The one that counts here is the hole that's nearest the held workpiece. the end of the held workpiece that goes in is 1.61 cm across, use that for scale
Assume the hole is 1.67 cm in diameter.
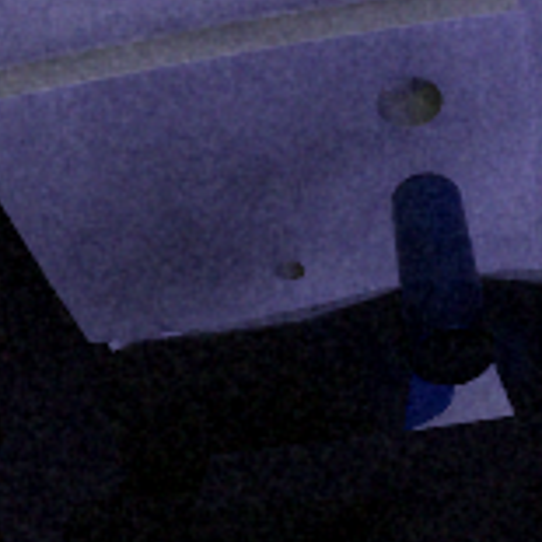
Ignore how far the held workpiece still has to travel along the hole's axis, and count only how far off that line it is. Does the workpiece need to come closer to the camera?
No.
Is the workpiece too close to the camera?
Yes.
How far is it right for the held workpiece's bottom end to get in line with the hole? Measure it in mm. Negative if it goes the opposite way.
-0.8
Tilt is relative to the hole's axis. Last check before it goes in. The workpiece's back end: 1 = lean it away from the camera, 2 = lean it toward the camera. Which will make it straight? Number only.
1
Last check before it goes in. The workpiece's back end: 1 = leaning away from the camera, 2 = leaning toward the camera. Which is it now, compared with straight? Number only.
2
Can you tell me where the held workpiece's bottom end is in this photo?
(425, 201)
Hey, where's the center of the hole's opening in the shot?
(409, 103)
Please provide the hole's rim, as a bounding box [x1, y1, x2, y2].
[376, 77, 442, 128]
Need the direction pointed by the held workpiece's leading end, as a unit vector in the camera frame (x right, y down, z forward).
[-0.13, -0.58, 0.80]
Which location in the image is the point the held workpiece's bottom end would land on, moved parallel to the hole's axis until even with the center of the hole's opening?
(411, 96)
